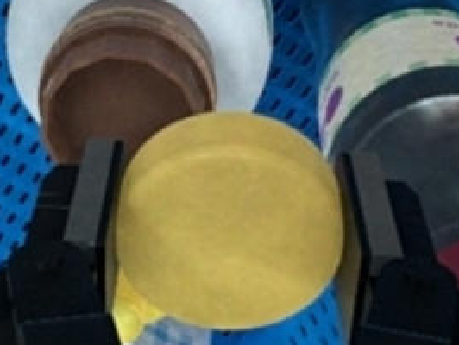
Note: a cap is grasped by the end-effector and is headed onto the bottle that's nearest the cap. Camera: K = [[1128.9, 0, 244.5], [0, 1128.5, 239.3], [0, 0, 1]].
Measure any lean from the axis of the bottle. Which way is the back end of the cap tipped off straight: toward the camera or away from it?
The back end is tipped away from the camera.
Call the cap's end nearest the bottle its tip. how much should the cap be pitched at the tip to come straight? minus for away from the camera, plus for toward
-7°
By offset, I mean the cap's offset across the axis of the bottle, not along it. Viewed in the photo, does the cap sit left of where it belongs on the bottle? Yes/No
No
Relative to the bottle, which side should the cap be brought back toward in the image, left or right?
Left
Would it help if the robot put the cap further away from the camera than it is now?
Yes
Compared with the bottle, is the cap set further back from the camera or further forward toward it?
Further forward
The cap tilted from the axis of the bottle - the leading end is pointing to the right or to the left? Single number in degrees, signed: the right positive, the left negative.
-1
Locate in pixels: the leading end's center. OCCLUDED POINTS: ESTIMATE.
[229, 202]
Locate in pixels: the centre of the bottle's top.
[121, 128]
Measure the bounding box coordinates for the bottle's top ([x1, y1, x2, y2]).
[39, 51, 202, 200]
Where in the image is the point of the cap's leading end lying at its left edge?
[120, 190]
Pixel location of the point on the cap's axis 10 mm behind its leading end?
[229, 235]
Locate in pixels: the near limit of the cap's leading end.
[244, 108]
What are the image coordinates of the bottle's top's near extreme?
[128, 51]
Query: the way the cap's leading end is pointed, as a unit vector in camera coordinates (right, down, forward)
[0.00, -0.60, 0.80]
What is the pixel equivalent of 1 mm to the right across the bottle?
4.8
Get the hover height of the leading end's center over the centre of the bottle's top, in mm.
33.3 mm
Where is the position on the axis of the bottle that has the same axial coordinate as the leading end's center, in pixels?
[104, 203]
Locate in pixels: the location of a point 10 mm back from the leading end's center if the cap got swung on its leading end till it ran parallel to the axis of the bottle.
[229, 229]
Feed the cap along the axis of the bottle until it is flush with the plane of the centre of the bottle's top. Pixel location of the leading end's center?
[231, 127]
